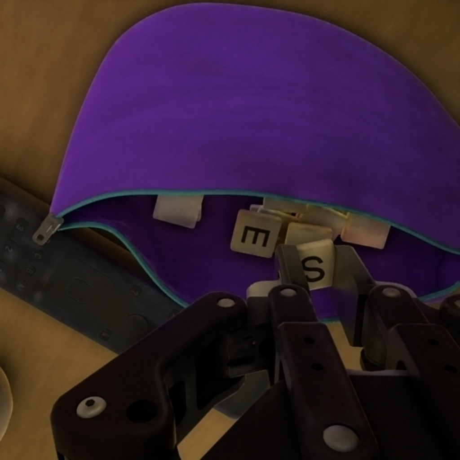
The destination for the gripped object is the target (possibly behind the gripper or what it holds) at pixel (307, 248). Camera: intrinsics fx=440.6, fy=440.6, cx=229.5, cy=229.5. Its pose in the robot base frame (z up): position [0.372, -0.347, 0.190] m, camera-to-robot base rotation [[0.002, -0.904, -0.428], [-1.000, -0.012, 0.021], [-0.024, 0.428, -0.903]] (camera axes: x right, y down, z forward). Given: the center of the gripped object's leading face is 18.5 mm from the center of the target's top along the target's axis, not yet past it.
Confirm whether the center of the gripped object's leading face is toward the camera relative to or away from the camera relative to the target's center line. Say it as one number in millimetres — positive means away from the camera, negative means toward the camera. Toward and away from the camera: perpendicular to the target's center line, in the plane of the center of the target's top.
-3
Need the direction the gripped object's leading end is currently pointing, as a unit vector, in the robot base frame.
[-0.03, 0.01, -1.00]
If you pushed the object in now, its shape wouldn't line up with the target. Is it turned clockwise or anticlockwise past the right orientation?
It's turned anticlockwise past it.
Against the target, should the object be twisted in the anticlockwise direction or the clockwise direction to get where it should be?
clockwise
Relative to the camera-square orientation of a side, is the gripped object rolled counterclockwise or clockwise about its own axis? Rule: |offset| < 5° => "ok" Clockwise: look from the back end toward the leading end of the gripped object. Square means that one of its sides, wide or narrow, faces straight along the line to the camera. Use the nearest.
clockwise
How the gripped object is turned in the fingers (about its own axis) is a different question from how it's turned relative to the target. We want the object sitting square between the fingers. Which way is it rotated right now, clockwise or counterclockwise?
Right now it's rotated counterclockwise, by 14°.
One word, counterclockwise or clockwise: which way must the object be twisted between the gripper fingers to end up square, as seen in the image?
clockwise
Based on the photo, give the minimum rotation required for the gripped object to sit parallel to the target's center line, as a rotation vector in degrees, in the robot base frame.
[-1, -1, 0]
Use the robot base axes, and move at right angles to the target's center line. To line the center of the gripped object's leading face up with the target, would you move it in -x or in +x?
-x
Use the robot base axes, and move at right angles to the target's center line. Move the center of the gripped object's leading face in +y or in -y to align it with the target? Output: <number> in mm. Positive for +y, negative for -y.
-1
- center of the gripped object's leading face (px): [310, 263]
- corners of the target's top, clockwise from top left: [289, 225], [333, 231], [323, 269], [281, 264]
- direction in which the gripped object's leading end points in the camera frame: [0.01, -0.40, 0.91]
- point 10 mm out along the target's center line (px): [310, 259]
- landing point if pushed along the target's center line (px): [304, 242]
